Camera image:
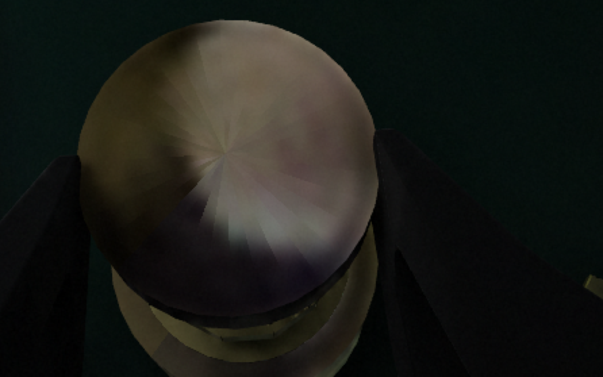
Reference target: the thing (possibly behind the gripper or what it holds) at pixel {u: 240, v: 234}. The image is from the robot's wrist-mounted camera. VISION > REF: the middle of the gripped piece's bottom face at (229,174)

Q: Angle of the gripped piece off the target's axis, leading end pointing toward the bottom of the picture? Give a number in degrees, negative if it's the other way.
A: 0

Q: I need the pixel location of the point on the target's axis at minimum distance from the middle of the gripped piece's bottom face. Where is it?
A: (223,159)

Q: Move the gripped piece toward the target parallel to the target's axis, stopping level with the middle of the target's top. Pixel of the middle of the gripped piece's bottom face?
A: (245,246)

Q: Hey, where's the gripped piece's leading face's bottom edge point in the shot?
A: (233,329)

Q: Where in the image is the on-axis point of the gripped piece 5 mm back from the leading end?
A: (227,162)

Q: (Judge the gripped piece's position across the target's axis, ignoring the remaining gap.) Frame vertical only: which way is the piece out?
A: Toward the bottom

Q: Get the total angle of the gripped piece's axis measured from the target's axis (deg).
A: 0°
